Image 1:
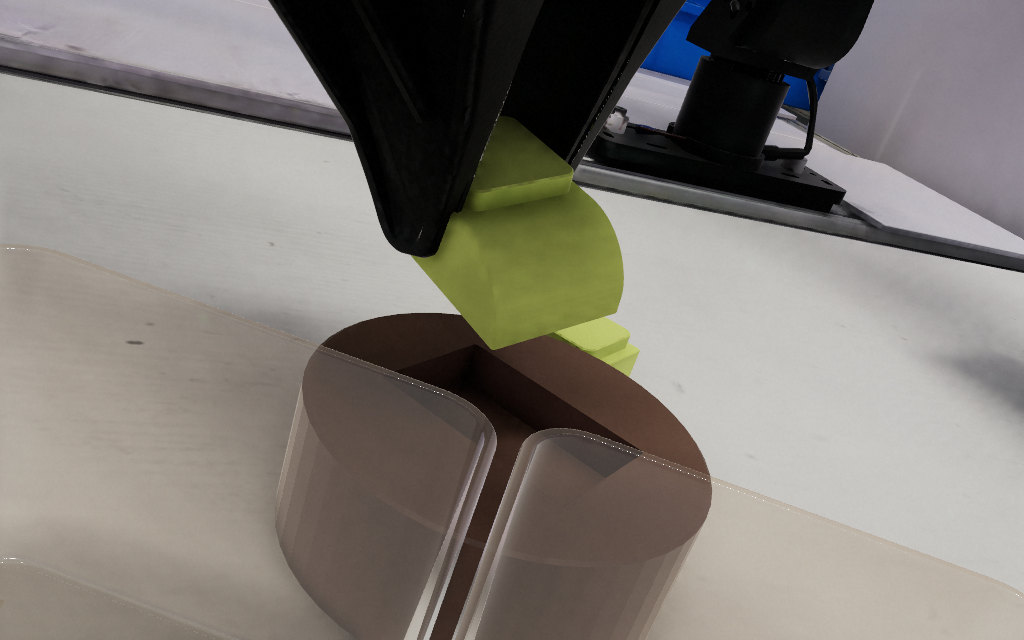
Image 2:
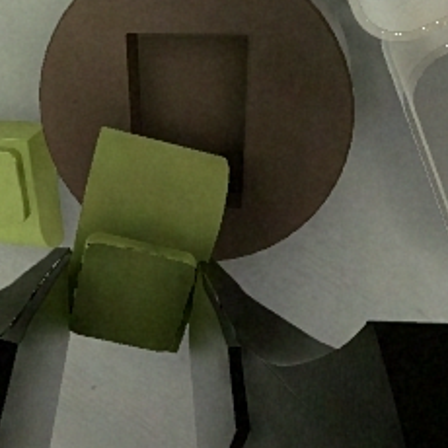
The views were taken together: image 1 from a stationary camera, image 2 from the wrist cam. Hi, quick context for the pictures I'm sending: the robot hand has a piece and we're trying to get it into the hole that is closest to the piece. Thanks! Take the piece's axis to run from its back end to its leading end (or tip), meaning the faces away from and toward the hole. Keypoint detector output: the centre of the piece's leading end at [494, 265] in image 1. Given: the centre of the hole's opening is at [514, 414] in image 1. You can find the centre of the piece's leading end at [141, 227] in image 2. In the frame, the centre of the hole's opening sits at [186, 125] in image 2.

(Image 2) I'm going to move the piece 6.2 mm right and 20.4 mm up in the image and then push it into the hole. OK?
Not yet. Tilt the piece's back end 14° left and 3° down in the image, pivoting on its leading end. Twist it 16° counterclockwise, as seen from its back end. Then make that move, and slide it straight in.
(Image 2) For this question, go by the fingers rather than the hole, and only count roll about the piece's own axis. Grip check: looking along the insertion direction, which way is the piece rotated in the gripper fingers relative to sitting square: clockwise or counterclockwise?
Clockwise
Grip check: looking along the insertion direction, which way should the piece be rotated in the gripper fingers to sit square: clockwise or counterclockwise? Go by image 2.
Counterclockwise
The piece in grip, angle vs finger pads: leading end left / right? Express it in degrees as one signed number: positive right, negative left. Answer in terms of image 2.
0
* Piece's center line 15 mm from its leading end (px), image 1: [506, 207]
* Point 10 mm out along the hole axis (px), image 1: [527, 375]
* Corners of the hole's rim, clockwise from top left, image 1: [380, 375], [476, 343], [644, 452], [562, 506]
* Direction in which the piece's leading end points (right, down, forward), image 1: [-0.17, 0.77, 0.62]
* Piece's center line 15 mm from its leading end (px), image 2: [140, 253]
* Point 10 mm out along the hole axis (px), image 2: [178, 136]
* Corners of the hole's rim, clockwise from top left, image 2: [125, 32], [249, 34], [241, 208], [135, 199]
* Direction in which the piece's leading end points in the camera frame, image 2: [0.01, -0.46, 0.89]
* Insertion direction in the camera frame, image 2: [0.25, -0.49, 0.83]
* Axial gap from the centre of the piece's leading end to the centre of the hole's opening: 24.8 mm
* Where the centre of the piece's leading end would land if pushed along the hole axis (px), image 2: [164, 189]
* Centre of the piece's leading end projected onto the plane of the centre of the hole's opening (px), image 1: [464, 361]
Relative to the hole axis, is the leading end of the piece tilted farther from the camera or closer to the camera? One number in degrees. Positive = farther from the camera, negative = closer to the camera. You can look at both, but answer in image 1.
+14
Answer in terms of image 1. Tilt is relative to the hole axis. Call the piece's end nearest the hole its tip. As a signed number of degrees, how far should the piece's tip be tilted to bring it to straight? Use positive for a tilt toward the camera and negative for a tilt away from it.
+14°
